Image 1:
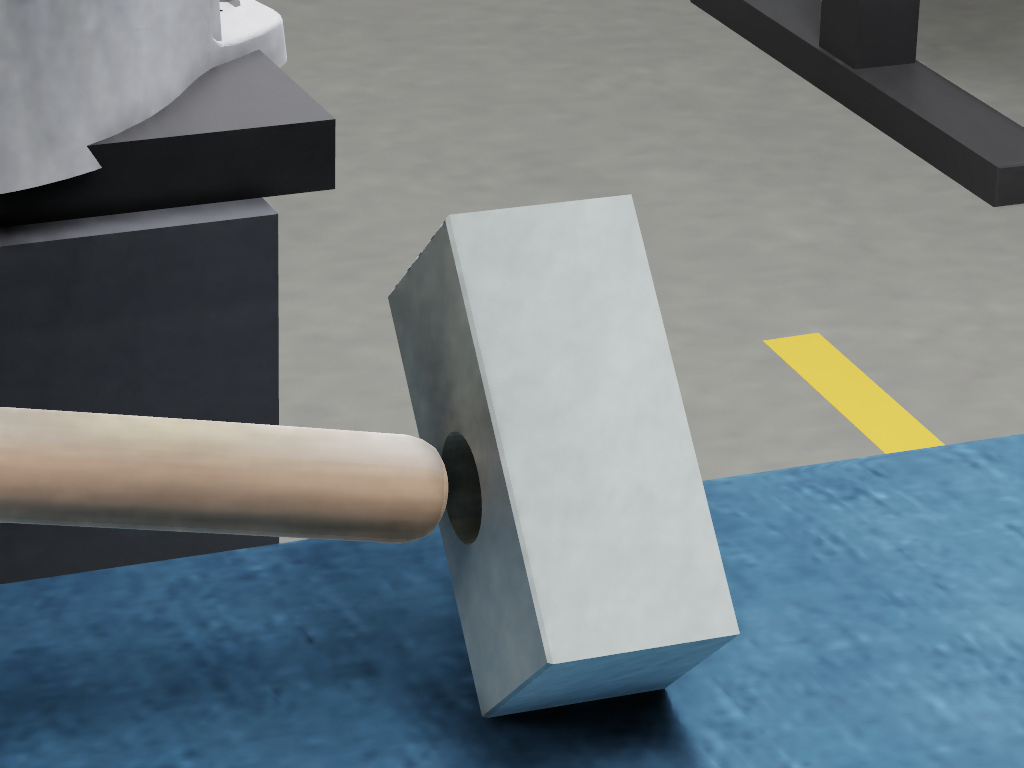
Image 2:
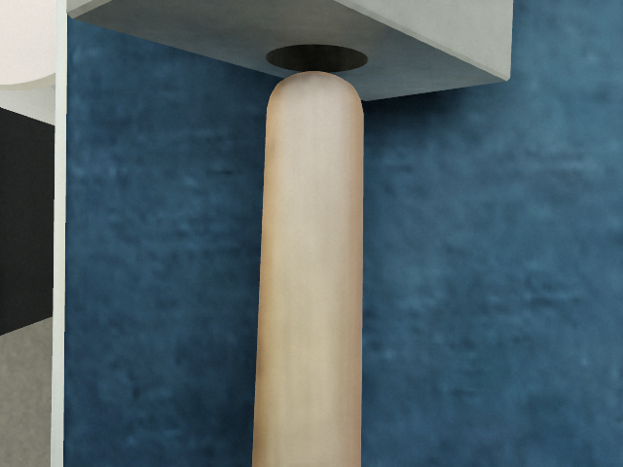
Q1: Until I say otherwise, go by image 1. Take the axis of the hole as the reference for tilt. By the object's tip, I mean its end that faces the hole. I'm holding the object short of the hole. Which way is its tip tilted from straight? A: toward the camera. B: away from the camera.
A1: B
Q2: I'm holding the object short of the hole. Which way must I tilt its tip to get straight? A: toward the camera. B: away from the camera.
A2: A
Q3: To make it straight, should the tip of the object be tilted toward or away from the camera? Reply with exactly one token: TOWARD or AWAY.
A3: TOWARD
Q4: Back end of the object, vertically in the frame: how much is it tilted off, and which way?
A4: 10°, up
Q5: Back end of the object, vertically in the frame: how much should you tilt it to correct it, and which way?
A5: 10°, down
